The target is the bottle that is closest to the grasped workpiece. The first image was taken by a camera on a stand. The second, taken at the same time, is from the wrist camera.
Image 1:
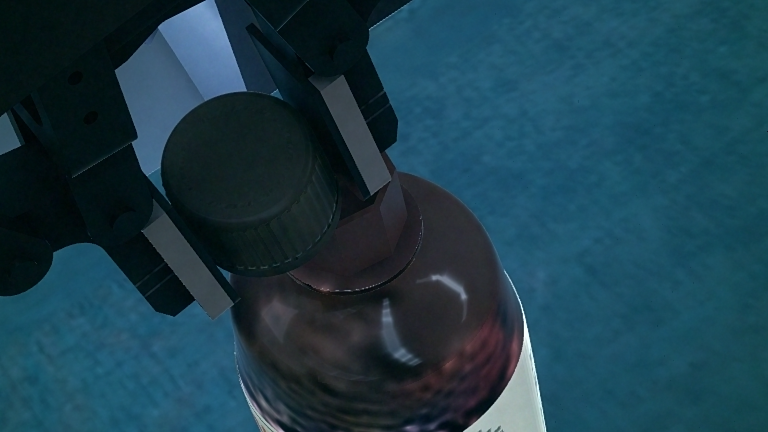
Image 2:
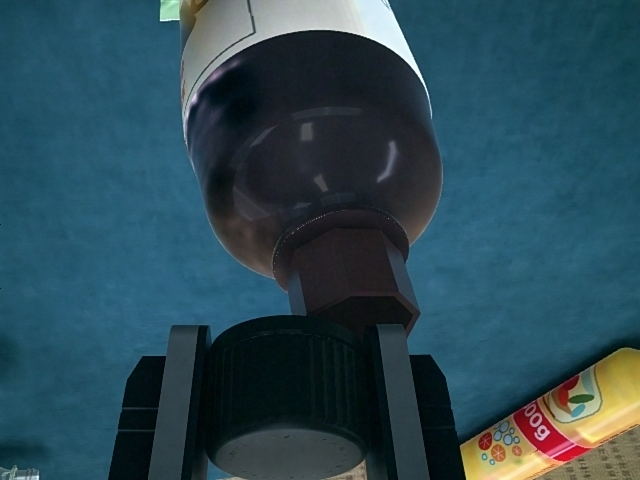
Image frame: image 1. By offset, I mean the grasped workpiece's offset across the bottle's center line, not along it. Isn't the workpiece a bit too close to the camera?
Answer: Yes
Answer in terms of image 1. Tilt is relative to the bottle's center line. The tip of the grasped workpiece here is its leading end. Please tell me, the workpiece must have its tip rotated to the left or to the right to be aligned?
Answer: To the left.
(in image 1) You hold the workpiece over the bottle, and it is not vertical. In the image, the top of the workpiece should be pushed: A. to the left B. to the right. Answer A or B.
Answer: B
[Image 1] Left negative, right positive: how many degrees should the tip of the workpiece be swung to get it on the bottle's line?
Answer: -4.6°
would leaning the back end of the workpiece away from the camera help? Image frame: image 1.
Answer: yes
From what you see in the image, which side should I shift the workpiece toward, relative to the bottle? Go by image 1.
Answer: The right
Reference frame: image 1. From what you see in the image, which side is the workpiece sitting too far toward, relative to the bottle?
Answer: The left
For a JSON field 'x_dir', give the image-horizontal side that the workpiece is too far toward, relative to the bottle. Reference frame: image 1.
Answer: left
